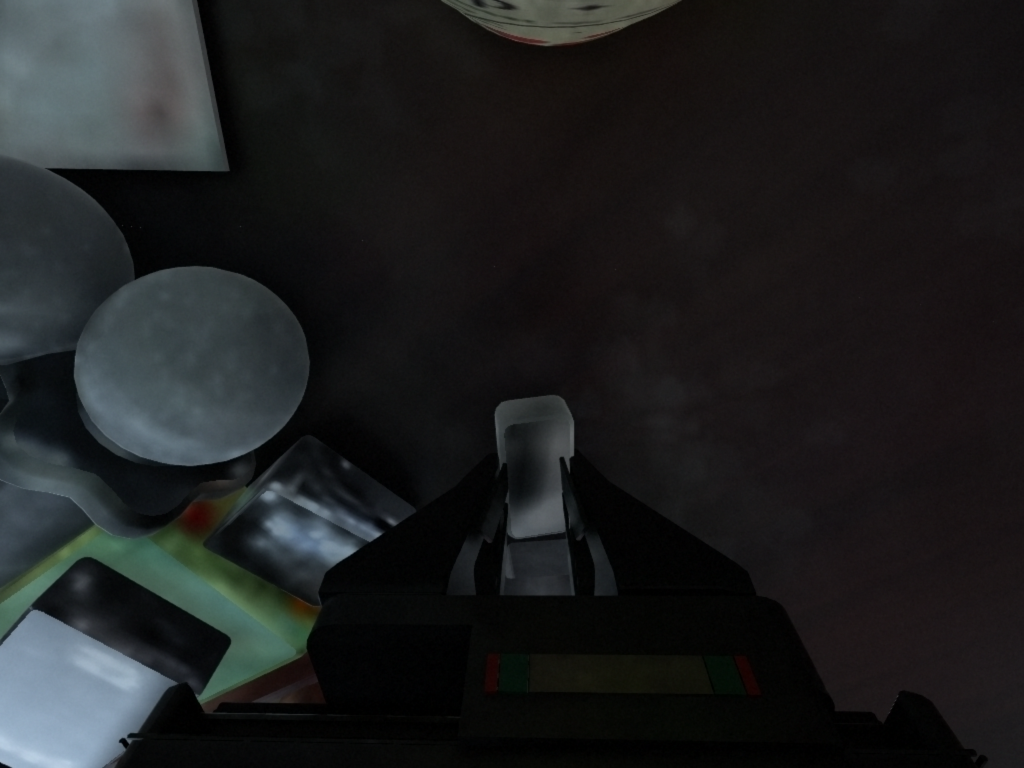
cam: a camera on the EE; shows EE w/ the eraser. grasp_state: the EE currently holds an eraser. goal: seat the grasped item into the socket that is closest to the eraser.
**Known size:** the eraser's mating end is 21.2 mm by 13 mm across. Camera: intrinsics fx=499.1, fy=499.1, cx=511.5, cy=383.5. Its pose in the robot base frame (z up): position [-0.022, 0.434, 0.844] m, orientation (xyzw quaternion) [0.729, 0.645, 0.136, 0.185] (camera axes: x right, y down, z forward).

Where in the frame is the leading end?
(537, 523)
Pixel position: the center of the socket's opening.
(541, 557)
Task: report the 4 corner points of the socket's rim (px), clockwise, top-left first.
(507, 543), (576, 538), (579, 574), (505, 578)
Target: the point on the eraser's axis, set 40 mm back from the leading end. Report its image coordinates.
(532, 413)
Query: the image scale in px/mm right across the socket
3.0
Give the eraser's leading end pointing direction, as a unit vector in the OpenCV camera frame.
[0.06, 0.90, 0.43]
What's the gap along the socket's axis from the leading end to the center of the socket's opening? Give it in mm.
15 mm
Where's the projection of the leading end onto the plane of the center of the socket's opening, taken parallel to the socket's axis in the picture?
(542, 558)
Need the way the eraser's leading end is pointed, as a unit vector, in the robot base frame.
[1.00, -0.07, 0.02]
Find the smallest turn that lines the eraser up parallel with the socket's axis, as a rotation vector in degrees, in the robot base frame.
[0, 1, 4]
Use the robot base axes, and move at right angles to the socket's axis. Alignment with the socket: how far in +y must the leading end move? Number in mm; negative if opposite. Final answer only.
0
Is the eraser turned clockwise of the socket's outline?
No.
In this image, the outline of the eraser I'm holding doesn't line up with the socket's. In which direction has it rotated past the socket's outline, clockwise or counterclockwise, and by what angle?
Counterclockwise, 10°.
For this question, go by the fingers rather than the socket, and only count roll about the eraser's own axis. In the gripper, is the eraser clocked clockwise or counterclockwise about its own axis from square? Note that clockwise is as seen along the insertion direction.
counterclockwise
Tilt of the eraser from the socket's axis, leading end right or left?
left
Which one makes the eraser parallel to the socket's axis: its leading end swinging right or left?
right
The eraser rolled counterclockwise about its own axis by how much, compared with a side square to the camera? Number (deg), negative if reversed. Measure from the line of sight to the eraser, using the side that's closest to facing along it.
8
